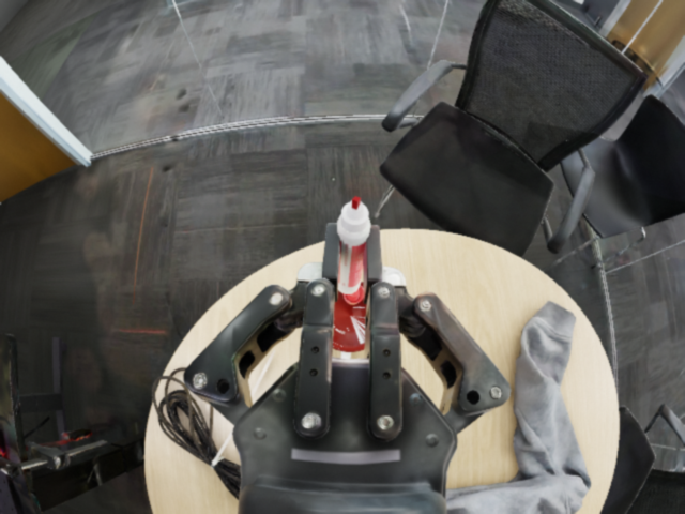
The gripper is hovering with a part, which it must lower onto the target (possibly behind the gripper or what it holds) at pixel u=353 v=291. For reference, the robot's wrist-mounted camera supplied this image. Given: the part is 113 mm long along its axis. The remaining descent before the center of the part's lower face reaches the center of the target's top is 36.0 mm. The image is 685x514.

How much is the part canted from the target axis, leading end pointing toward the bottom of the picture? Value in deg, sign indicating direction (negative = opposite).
7
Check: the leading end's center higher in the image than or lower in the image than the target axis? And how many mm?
Lower, 0.1 mm
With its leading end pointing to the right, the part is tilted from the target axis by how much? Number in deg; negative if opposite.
0
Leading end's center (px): (347, 283)
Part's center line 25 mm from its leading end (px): (349, 271)
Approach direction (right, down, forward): [-0.01, 0.29, 0.96]
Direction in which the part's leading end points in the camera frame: [-0.02, 0.41, 0.91]
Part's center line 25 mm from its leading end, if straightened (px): (348, 275)
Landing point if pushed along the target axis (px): (346, 292)
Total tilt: 7 degrees
